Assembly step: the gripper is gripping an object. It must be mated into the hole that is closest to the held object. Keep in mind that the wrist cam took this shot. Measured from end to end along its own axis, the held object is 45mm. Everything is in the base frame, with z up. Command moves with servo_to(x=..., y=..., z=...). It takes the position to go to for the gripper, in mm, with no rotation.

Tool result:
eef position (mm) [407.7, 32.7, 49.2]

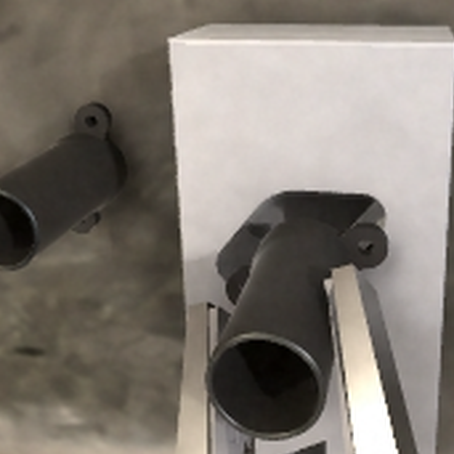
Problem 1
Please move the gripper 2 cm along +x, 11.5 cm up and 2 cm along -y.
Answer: servo_to(x=427.7, y=12.7, z=164.2)
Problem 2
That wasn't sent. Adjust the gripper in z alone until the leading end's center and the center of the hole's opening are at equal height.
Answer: servo_to(x=407.7, y=32.7, z=48.7)
